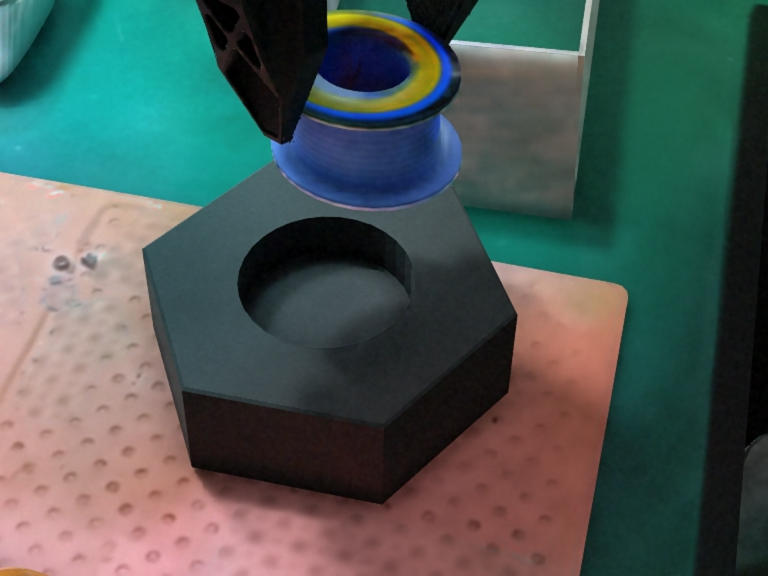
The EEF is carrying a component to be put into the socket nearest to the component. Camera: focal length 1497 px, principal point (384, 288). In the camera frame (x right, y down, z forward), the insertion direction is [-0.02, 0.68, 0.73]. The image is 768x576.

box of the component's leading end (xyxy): [271, 94, 461, 210]
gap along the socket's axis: 43.8 mm
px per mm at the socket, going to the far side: 3.0
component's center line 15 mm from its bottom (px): (372, 93)
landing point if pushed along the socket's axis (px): (365, 284)
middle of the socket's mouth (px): (326, 279)
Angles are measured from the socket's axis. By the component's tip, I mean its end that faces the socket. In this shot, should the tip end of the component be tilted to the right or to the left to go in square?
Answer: It should be tilted to the right.
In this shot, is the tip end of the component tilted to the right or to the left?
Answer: It's tilted to the left.
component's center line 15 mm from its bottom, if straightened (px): (367, 97)
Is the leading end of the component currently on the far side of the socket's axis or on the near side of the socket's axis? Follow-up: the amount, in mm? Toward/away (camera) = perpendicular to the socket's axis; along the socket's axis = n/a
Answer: near side, 1.6 mm
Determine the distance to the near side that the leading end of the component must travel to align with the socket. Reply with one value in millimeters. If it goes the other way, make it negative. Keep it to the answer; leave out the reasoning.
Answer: -1.6
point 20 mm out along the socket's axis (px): (325, 221)
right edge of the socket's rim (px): (416, 279)
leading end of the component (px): (366, 149)
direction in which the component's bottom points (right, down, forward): [-0.09, 0.74, 0.66]
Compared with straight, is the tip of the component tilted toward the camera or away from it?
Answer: The tip is tilted 5.3° toward the camera.
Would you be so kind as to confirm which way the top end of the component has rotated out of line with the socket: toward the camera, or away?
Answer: Away
